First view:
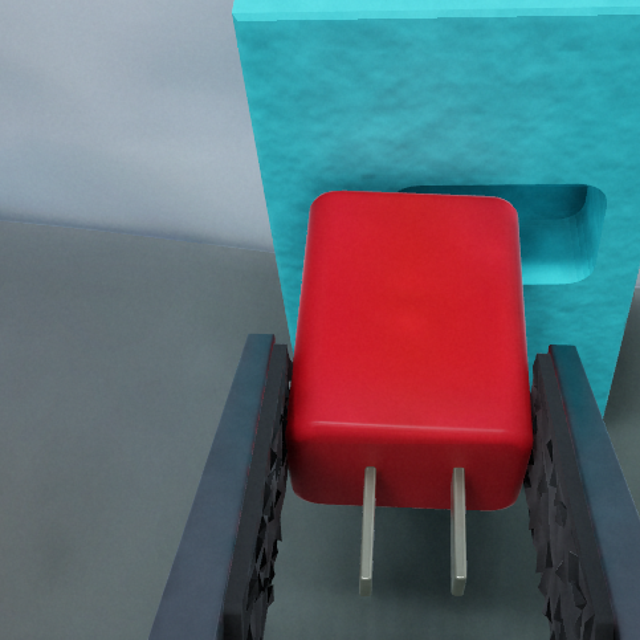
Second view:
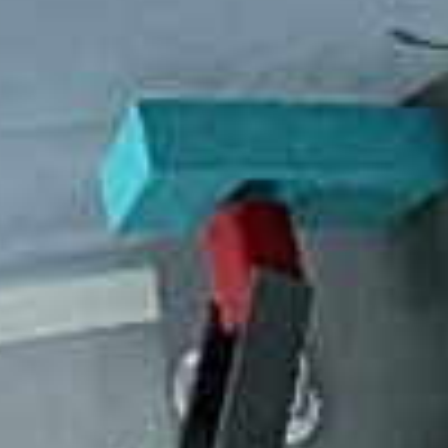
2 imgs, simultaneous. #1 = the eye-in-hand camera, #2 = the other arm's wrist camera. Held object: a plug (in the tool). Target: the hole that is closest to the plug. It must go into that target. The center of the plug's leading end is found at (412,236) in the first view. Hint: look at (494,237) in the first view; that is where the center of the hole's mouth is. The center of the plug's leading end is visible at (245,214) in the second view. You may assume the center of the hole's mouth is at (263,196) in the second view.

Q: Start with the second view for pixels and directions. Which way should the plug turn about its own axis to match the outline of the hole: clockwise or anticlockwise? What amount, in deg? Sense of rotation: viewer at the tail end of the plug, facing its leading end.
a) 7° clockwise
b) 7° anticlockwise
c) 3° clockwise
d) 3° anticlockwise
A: d

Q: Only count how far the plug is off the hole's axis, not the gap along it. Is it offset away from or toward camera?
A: Away

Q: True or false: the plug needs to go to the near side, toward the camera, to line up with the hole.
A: True
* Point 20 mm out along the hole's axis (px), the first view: (501,327)
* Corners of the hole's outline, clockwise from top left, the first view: (387,185), (611,183), (591,283), (391,285)
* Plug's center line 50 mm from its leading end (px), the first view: (406,497)
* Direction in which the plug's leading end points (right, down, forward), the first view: [0.03, -0.76, 0.65]
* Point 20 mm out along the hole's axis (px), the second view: (273,243)
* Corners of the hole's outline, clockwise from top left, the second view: (244,178), (315,178), (280,212), (214,213)
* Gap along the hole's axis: 1.9 mm
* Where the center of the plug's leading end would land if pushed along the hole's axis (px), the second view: (244,209)
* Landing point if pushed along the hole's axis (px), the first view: (412,228)

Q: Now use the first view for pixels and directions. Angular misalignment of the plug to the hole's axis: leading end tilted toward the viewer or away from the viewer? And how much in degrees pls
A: Toward, 1°
